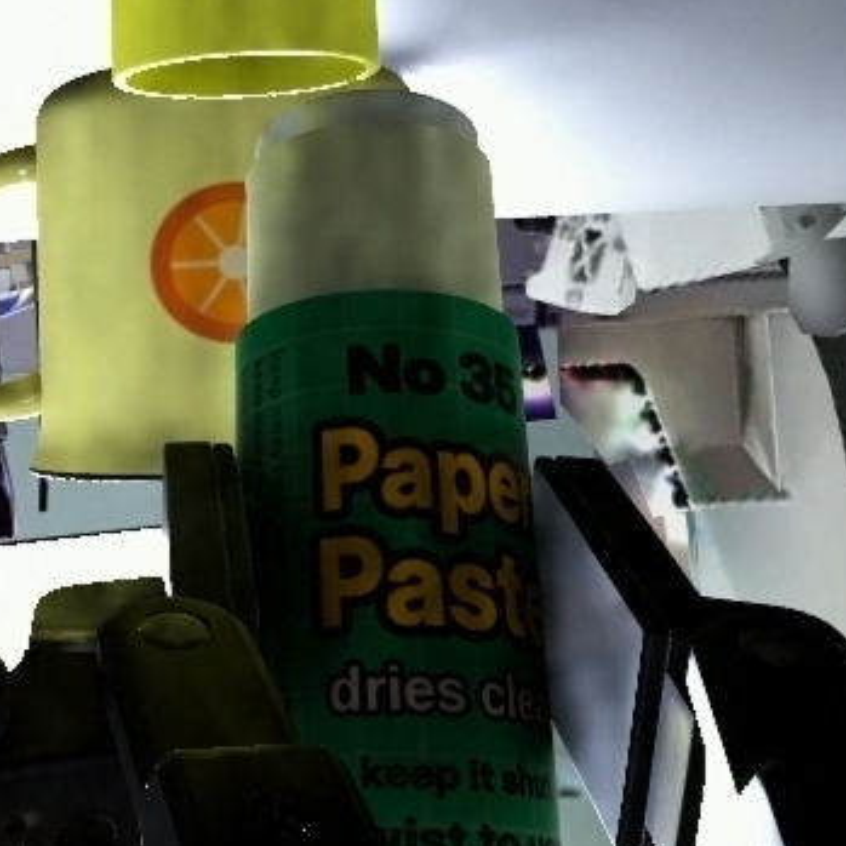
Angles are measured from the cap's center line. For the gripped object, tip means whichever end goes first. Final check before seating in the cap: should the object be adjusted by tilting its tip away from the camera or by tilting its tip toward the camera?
It should be adjusted by tilting its tip 21.4° toward the camera.
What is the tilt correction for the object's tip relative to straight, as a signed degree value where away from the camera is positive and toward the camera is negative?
-21.4°
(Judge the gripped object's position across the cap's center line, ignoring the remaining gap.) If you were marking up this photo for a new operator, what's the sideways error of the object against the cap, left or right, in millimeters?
Right, 13.2 mm
